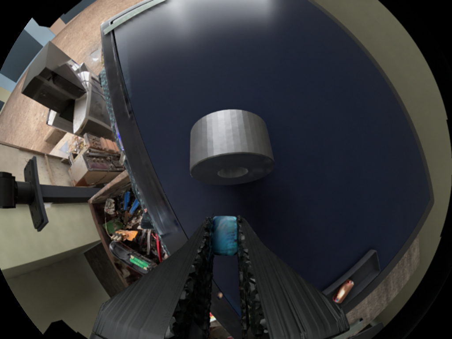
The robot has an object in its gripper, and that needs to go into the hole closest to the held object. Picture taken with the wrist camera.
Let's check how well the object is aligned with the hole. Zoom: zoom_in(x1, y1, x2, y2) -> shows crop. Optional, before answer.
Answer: zoom_in(130, 140, 280, 290)
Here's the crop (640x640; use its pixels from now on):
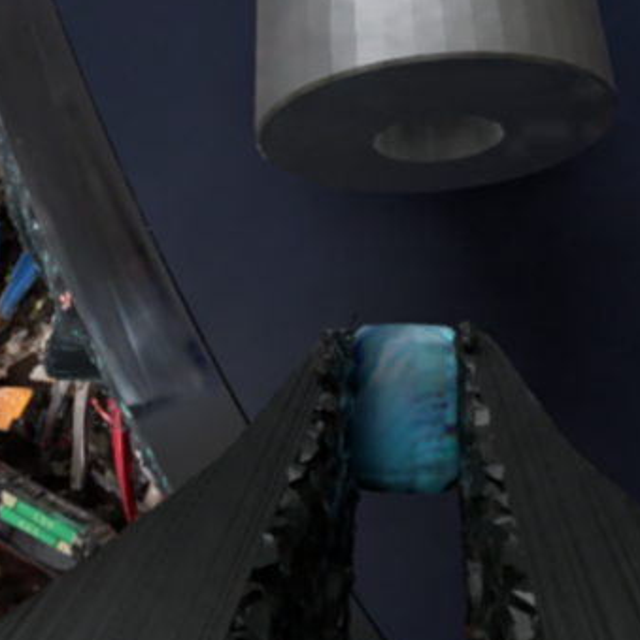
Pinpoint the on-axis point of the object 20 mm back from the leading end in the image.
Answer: (405,474)
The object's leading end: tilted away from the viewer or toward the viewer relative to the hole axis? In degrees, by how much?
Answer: 0°
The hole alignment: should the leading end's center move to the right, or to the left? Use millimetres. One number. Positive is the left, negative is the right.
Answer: -7
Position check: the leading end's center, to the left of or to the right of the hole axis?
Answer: left
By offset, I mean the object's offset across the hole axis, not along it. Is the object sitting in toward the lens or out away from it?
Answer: in
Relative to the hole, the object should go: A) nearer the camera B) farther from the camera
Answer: B
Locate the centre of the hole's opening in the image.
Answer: (439,140)
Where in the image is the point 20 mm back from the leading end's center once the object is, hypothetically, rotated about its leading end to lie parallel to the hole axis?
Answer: (418,473)
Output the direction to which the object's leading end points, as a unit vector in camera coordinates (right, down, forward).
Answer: [0.01, -0.93, 0.37]
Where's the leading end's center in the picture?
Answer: (407,329)
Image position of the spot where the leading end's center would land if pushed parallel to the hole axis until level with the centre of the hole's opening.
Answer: (391,125)
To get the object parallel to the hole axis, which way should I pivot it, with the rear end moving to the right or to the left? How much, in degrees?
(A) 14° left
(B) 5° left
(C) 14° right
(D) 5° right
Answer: D
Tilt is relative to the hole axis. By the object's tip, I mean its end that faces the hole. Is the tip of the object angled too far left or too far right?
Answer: Too far right
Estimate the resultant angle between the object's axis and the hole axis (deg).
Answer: 5°
